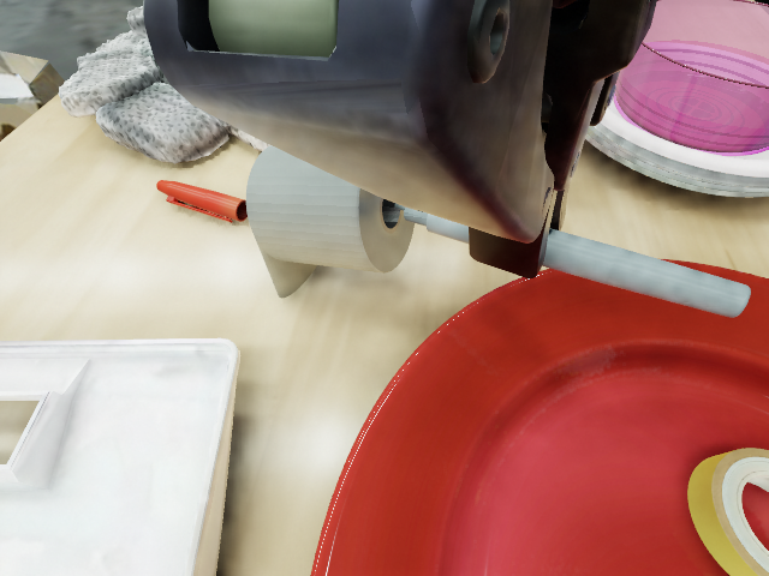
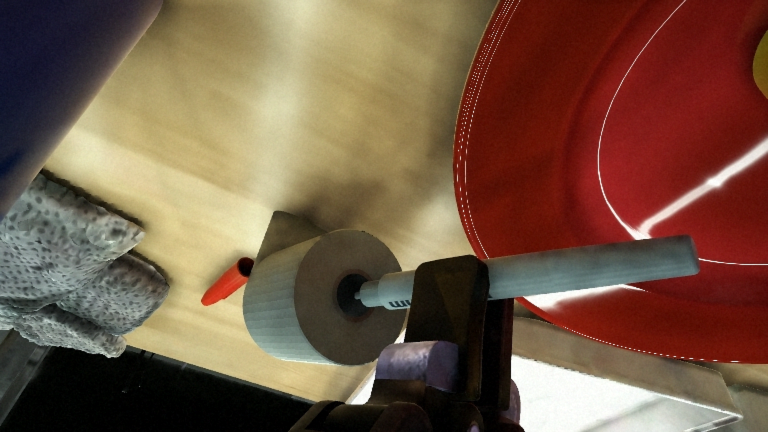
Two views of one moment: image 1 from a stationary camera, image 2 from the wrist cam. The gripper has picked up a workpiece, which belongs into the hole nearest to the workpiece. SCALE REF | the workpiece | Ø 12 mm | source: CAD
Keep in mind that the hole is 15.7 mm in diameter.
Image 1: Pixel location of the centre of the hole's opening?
[391, 207]
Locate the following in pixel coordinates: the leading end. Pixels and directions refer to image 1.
[394, 204]
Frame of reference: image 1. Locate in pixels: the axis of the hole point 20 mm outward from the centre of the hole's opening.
[442, 209]
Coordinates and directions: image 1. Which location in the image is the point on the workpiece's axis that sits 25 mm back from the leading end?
[456, 222]
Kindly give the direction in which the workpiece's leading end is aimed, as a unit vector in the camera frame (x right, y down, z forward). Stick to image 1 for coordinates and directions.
[-0.83, -0.33, 0.45]
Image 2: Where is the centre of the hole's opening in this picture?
[355, 295]
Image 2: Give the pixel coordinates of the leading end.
[354, 295]
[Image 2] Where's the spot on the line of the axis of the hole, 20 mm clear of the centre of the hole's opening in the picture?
[388, 290]
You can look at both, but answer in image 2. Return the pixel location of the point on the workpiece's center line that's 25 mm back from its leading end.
[409, 289]
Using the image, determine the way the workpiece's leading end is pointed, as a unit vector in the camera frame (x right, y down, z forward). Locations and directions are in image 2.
[-0.75, 0.20, 0.63]
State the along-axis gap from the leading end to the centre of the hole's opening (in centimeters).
0.12
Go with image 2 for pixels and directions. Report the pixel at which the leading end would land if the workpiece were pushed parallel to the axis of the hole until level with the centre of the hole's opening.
[353, 296]
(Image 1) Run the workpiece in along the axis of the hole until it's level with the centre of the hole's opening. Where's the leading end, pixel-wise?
[391, 204]
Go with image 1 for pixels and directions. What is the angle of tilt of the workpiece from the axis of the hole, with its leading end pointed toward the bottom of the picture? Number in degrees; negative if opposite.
-11.8
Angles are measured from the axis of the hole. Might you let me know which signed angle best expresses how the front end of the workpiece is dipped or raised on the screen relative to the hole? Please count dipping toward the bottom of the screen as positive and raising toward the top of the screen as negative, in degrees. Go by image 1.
-11.8°
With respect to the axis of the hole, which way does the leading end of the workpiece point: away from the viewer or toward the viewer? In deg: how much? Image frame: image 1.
4.4° away
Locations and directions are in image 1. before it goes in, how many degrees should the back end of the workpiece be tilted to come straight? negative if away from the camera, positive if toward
-4.4°
